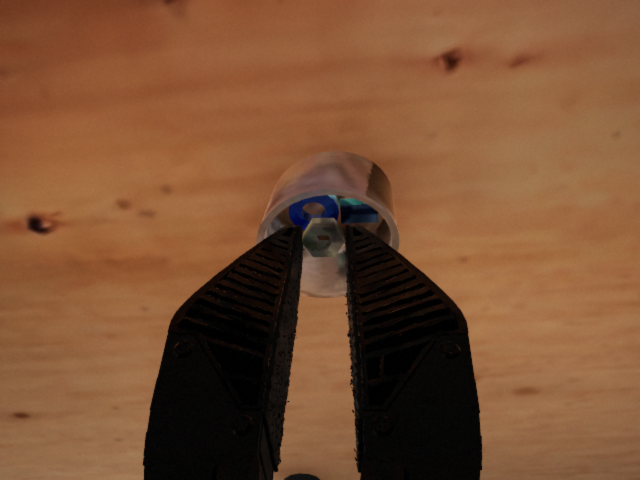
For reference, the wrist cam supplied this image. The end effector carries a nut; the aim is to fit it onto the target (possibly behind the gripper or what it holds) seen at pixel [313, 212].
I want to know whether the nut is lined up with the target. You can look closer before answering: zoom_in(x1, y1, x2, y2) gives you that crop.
zoom_in(270, 150, 380, 260)
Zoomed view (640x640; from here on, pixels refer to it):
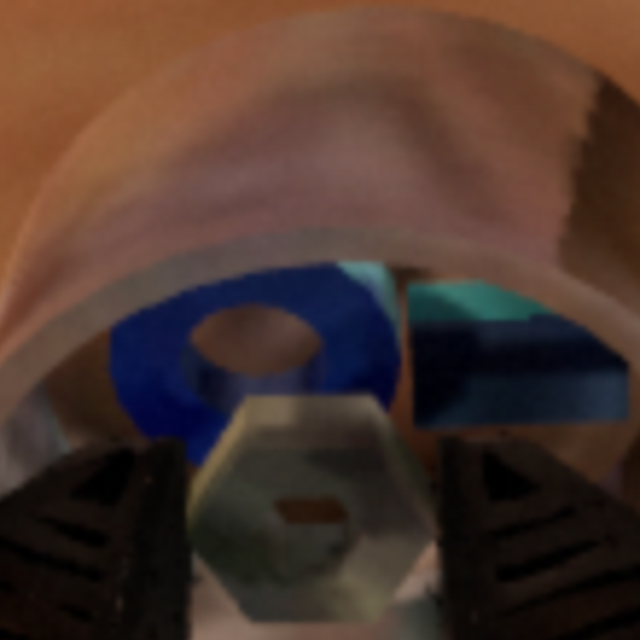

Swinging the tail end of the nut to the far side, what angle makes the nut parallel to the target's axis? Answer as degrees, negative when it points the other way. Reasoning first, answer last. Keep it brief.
If it were straight, the nut would be seen about 40° from end-on
It's seen about 35° from end-on
Its tail end leans 40 - 35 = 5° to the near side, so its leading end points to the far side
Answer: 5
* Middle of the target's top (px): (255, 364)
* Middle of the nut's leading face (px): (312, 483)
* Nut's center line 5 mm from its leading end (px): (309, 538)
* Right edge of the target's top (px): (402, 368)
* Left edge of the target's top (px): (107, 361)
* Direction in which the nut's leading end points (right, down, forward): [0.04, -0.58, 0.81]
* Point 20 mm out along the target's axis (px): (246, 611)
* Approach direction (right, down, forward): [0.01, -0.65, 0.76]
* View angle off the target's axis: 38°
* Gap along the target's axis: 7.0 mm
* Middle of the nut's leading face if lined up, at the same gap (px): (252, 446)
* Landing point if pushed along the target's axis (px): (314, 401)
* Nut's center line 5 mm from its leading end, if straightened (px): (312, 544)
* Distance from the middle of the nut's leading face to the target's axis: 4.1 mm
